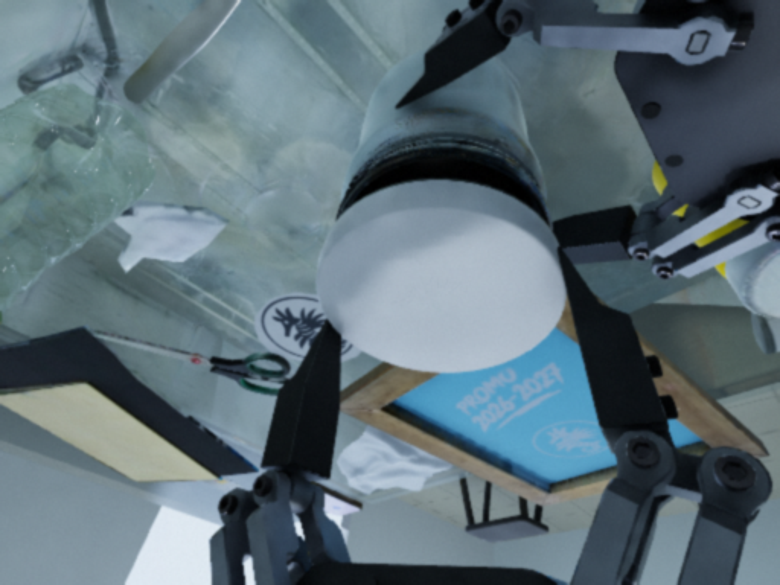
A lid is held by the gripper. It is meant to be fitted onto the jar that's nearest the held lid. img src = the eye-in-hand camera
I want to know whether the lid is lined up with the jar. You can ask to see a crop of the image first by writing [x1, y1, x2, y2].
[250, 30, 620, 400]
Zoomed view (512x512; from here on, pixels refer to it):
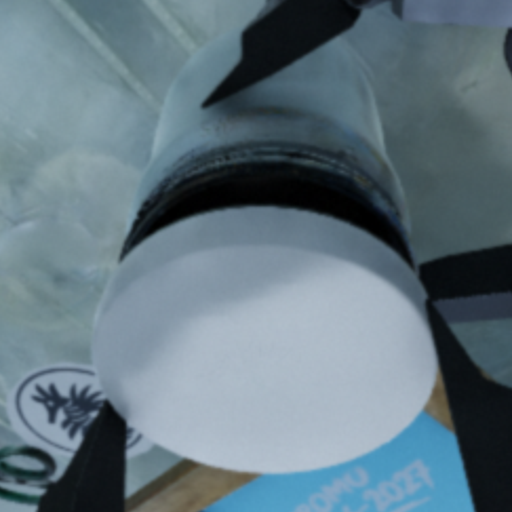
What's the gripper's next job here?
Tilt the lid's tail end 3 degrees closer to the camera, pivoting on its leading end. Shift the lid 0.7 mm right. Then push it straight on.
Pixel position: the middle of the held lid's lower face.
(259, 348)
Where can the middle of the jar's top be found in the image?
(262, 311)
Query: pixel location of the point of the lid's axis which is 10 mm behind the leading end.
(257, 375)
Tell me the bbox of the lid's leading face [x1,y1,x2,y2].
[99, 203, 432, 443]
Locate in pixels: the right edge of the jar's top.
(416, 312)
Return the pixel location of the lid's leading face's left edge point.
(102, 342)
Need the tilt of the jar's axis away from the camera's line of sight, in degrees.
38 degrees
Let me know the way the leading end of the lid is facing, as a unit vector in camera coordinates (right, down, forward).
[0.12, -0.73, 0.68]
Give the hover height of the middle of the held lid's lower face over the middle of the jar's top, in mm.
16.1 mm
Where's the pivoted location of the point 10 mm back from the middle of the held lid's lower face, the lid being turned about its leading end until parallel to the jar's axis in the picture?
(258, 374)
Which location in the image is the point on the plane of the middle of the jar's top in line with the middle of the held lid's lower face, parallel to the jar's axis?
(260, 310)
